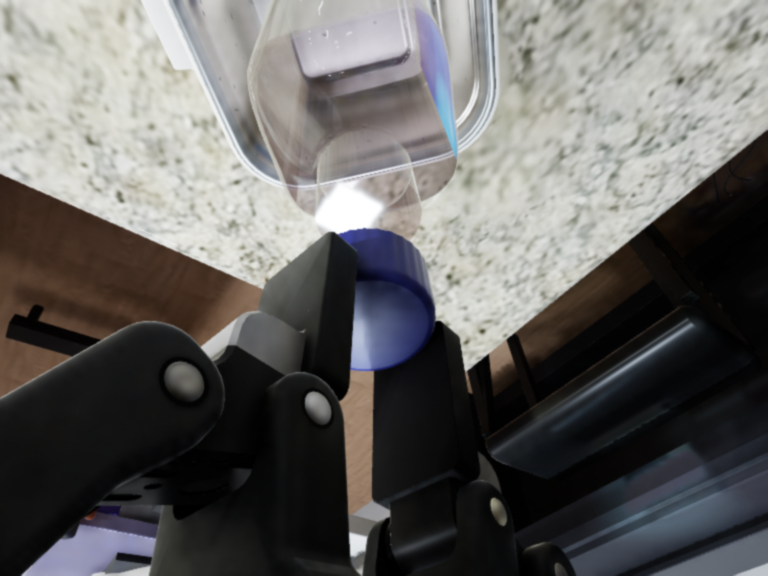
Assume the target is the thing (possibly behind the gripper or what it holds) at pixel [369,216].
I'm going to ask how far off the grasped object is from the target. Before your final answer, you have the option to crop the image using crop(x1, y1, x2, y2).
crop(200, 140, 440, 380)
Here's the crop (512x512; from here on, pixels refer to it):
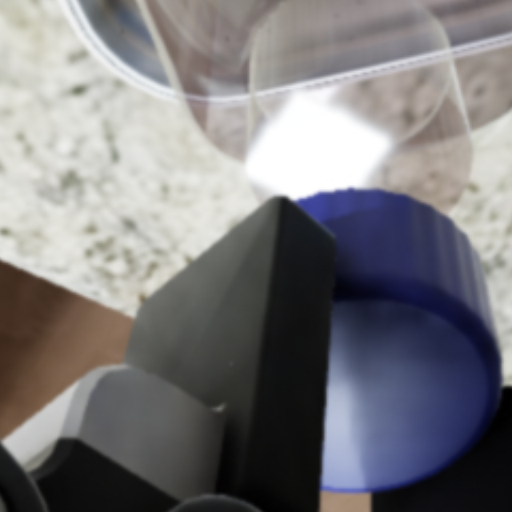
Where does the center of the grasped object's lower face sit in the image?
[354, 303]
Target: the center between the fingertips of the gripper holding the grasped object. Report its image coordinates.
[351, 360]
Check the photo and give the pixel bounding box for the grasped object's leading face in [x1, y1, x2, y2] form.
[219, 187, 487, 402]
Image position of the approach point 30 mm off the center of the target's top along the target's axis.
[378, 347]
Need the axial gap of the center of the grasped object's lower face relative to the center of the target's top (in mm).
8.6 mm
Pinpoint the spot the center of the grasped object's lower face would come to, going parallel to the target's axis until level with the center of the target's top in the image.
[350, 256]
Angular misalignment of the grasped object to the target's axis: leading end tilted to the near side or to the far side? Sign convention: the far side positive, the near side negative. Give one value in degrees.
5
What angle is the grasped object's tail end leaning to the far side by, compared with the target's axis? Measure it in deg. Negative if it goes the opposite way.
-5
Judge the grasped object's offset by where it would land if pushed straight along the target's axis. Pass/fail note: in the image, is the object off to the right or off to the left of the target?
Off to the left
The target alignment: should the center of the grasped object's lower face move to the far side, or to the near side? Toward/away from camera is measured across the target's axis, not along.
Near side
